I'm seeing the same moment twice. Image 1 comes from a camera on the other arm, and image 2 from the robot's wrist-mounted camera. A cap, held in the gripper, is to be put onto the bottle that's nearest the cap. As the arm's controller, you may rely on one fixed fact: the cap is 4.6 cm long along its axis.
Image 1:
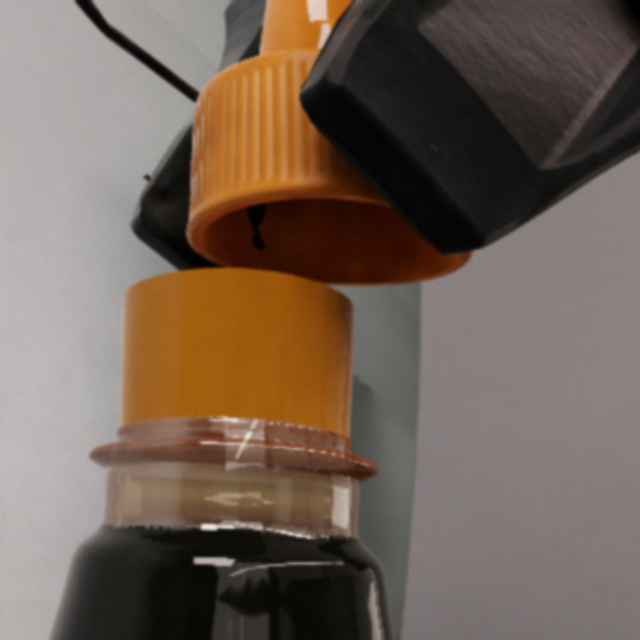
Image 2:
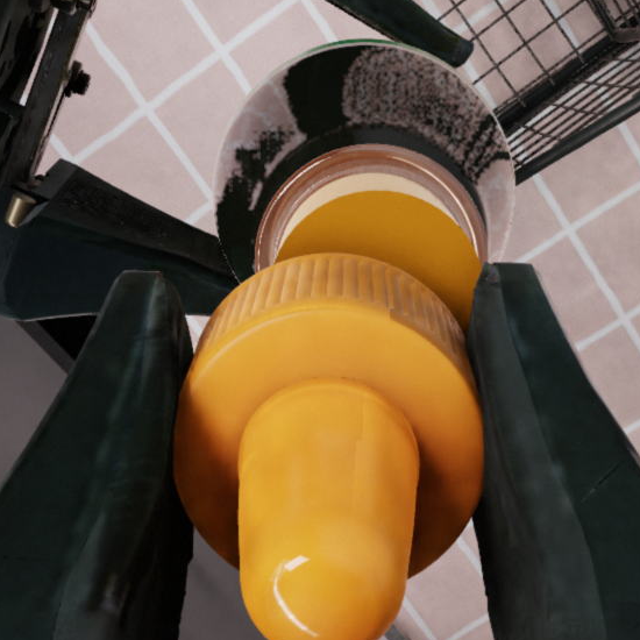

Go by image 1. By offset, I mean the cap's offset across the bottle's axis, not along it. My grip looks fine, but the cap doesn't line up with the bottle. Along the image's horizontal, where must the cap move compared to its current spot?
To the left of it.
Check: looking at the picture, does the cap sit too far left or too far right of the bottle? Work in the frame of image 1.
Too far right
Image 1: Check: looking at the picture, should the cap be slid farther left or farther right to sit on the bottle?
Farther left
